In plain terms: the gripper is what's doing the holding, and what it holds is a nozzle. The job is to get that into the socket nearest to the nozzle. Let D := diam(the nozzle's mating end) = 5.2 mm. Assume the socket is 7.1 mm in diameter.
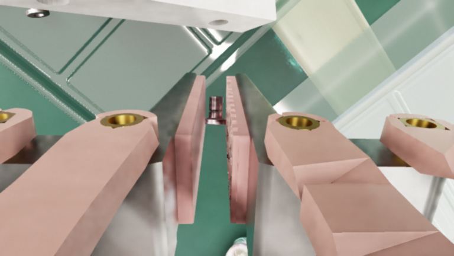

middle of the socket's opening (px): (218, 22)
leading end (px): (216, 96)
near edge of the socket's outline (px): (218, 19)
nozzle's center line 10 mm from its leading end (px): (215, 123)
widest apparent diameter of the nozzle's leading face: 14 px
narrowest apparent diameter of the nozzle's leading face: 1 px
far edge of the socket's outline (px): (218, 25)
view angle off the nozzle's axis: 84 deg
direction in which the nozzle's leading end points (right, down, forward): [0.03, -1.00, 0.00]
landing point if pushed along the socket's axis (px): (210, 25)
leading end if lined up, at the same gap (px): (224, 95)

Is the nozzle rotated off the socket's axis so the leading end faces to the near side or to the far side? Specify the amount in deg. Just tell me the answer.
far side, 5 deg

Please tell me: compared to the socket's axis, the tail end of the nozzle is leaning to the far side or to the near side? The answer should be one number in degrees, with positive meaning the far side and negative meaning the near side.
-5

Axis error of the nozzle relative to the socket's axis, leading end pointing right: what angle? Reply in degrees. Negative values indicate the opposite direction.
+7
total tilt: 8 deg
